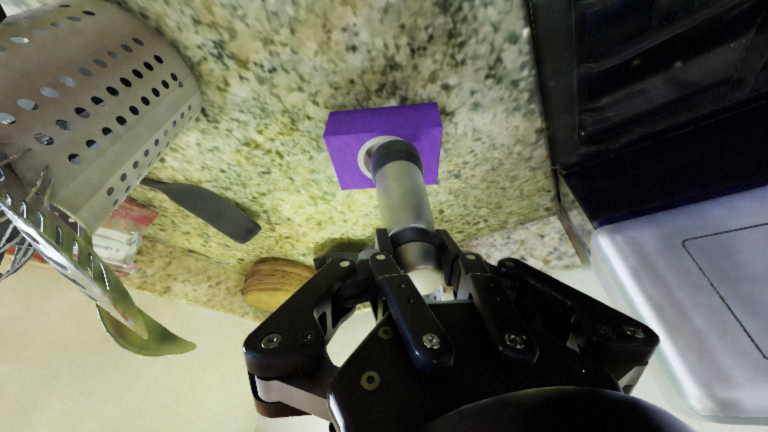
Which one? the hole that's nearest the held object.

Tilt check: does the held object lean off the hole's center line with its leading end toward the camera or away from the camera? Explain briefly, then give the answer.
Leading end at (395, 162)
50 mm back along its center line: (401, 191)
If it were straight, that would be at (396, 200)
The difference has a component of 7.3 px toward the camera
At about 0.77 px/mm, that's 7.3 / 0.77 = 9.5 mm
Its back end leans asin(9.5 / 50) = 11° that way, so its leading end points away from the camera
Answer: away

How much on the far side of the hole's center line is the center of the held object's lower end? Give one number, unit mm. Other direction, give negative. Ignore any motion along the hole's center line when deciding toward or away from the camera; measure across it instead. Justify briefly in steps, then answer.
Leading end at (395, 162), hole at (387, 161)
Gap along the axis ≈ 29.5 mm
Pushed straight in, it lands at (395, 145)
Its miss has a component of 16.1 px toward the camera
Scale that way ≈ 0.72 px/mm
Offset = 16.1 / 0.72 = 22.4 mm
Answer: -22.4
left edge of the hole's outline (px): (363, 161)
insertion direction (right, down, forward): [0.01, -0.79, 0.61]
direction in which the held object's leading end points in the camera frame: [-0.06, -0.66, 0.75]
